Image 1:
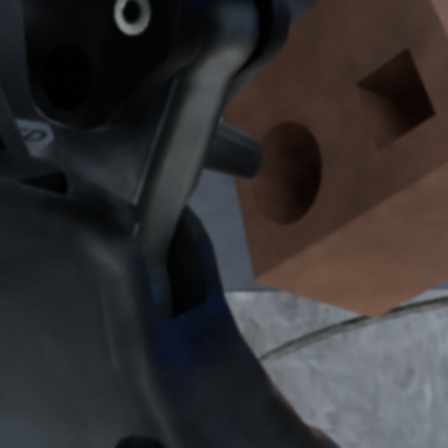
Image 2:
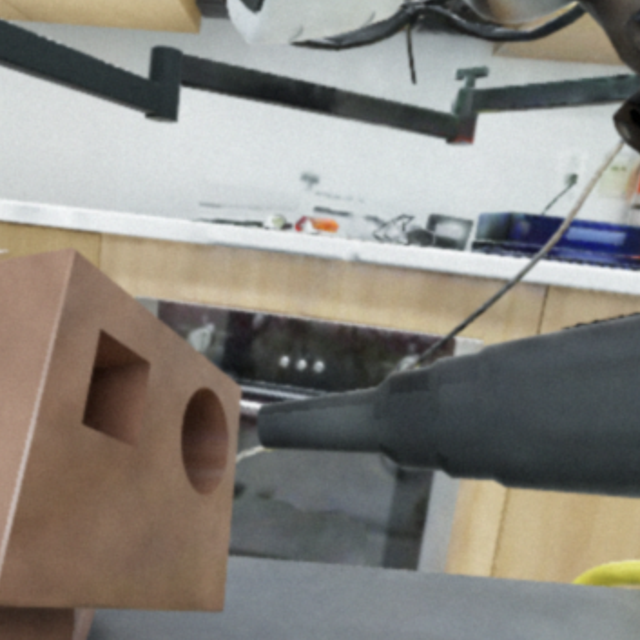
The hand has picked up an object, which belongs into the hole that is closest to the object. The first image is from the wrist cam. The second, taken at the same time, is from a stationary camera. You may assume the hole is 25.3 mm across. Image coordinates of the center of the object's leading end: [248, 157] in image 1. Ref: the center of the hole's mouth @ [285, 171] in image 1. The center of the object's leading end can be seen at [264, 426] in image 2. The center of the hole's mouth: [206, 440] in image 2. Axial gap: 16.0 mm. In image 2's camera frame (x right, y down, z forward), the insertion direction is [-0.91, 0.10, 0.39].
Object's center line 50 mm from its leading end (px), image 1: [85, 102]
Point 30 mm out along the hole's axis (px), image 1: [197, 138]
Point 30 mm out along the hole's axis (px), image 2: [327, 437]
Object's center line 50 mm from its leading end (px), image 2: [501, 413]
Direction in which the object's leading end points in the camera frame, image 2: [-0.92, 0.12, 0.38]
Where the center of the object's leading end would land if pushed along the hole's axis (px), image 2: [202, 428]
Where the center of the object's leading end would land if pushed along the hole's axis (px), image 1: [294, 175]

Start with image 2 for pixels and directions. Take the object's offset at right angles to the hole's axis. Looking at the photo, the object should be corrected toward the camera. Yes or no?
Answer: No

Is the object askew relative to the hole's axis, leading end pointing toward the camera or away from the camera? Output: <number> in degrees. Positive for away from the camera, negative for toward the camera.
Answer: -1

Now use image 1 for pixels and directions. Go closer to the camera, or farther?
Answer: Farther.

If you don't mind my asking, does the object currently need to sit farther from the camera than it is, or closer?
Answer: farther
